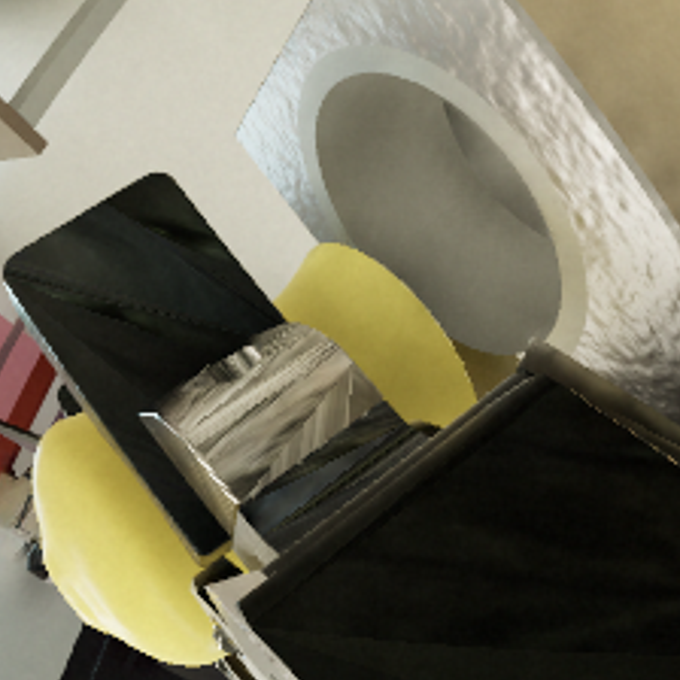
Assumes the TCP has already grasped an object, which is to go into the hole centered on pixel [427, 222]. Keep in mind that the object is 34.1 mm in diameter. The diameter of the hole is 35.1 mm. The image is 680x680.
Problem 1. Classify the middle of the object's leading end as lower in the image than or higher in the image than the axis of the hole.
Lower
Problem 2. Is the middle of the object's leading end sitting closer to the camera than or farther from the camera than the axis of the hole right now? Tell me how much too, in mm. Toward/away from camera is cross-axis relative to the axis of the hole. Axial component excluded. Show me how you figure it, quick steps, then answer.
Leading end at [388, 357], hole at [427, 222]
Gap along the axis ≈ 4.4 mm
Pushed straight in, it lands at [412, 337]
Its miss has a component of 84.6 px farther from the camera
Scale that way ≈ 3.97 px/mm
Offset = 84.6 / 3.97 = 21.3 mm
Final answer: Farther, 21.3 mm
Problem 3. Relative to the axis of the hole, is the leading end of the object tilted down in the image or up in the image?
Down
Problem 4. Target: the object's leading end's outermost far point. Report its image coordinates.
[349, 384]
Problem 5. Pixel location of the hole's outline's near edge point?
[501, 149]
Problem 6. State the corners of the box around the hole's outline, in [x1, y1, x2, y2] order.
[315, 72, 561, 354]
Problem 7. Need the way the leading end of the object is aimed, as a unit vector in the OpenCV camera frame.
[0.75, -0.55, 0.37]
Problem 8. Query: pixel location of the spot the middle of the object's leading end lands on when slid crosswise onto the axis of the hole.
[398, 244]
